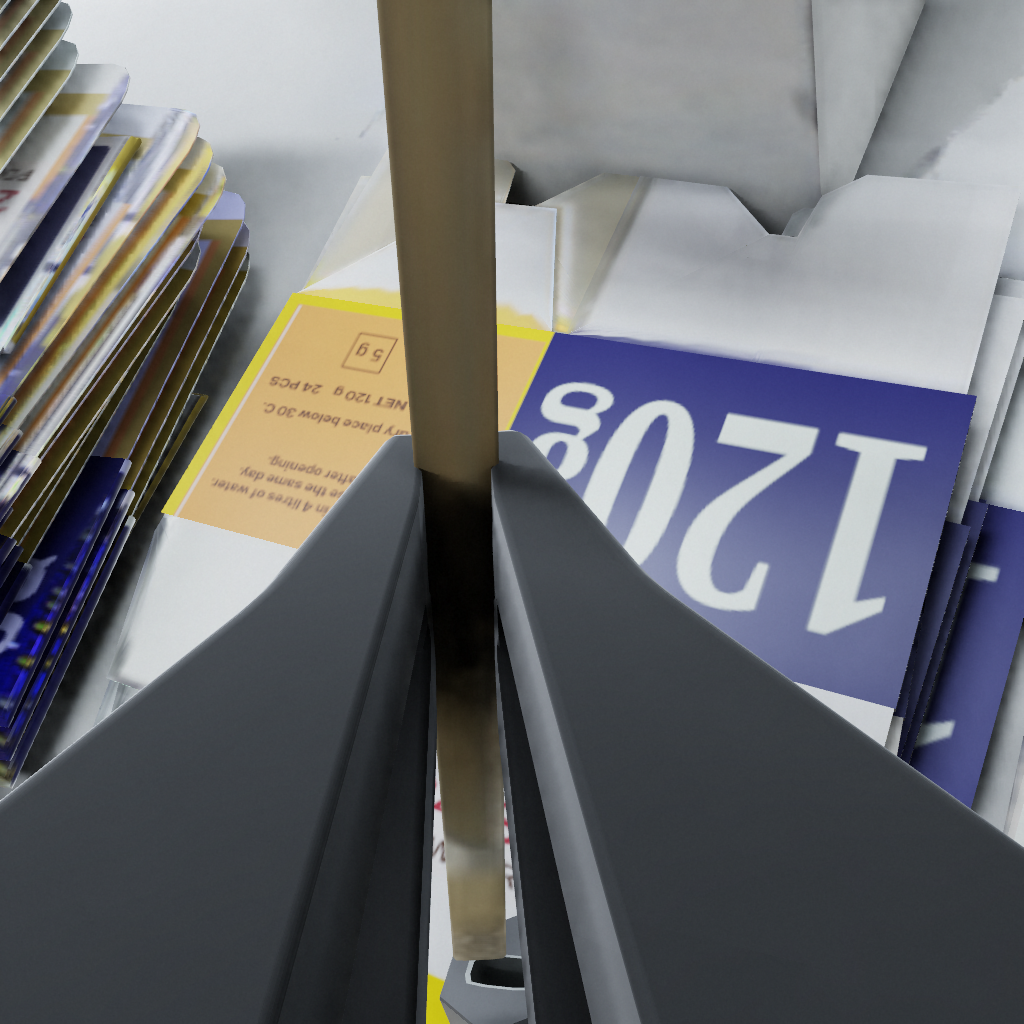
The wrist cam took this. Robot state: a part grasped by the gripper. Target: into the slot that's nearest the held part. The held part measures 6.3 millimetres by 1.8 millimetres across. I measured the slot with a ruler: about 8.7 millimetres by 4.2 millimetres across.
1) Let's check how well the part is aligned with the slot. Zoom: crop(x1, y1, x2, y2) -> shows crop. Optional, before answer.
crop(350, 744, 630, 1024)
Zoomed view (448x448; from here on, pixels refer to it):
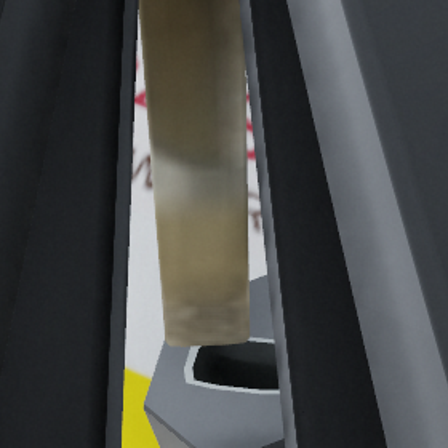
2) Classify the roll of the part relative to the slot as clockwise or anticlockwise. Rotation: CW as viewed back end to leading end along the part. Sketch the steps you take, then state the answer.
Across its leading end, its midline runs from (165, 336) to (249, 332)
Matched to the slot, that would run from (166, 324) to (248, 343)
So it's rolled about 17° anticlockwise
Final answer: Anticlockwise
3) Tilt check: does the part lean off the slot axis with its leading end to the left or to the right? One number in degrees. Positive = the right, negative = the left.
-9
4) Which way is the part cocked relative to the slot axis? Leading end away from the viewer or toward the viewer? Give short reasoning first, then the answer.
Leading end at (207, 334)
30 mm back along its center line: (196, 102)
If it were straight, that would be at (101, 53)
The difference has a component of 69.7 px toward the viewer
At about 11.05 px/mm, that's 69.7 / 11.05 = 6.3 mm
Its back end leans asin(6.3 / 30) = 12° that way, so its leading end points away from the viewer
Final answer: Away
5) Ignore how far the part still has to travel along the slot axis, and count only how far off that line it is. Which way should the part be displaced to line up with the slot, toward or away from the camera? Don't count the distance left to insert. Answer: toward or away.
away
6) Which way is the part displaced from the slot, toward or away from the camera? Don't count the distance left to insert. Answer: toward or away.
toward
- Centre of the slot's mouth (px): (245, 364)
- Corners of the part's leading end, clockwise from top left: (165, 324), (249, 320), (250, 343), (165, 347)
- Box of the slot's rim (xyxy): [192, 339, 298, 389]
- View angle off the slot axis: 37°
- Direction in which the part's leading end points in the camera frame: [0.00, 0.75, 0.66]
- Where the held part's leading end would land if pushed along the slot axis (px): (245, 433)
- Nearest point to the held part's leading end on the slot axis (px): (209, 265)
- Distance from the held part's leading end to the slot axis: 6.1 mm
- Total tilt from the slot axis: 15°
